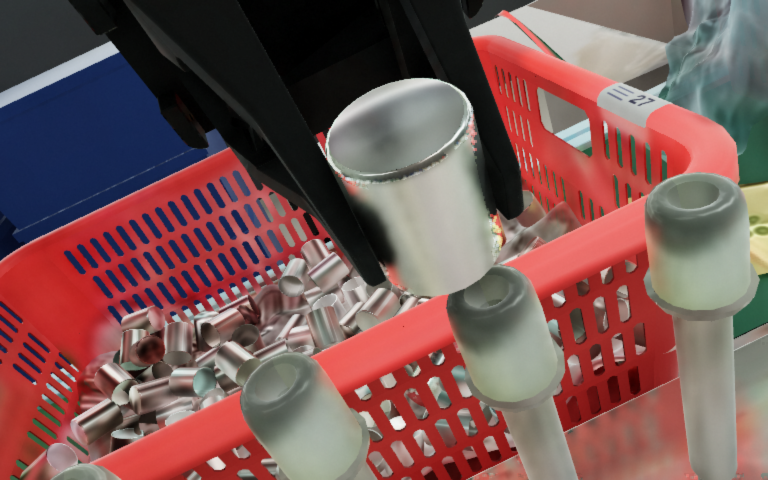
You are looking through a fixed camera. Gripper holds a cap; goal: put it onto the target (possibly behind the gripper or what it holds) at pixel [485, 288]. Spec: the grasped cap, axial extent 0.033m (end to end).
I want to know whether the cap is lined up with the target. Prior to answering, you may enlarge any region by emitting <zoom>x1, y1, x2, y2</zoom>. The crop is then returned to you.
<zoom>270, 90, 650, 470</zoom>
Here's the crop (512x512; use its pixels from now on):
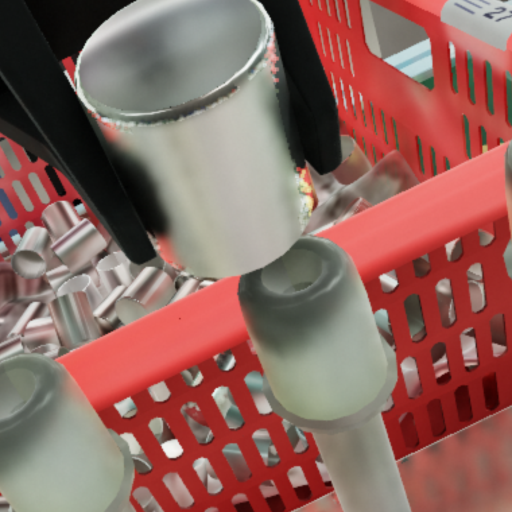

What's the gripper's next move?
Swing the cap's tail end 14° away from the viewer, pivoting on its lower end. Move the cap 5.7 mm to the right. Then slide it straight on.

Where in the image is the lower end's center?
(228, 207)

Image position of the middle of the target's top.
(290, 267)

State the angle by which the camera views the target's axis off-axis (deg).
50°

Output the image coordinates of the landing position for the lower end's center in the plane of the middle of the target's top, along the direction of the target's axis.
(257, 280)

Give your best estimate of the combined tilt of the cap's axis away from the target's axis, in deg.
14°
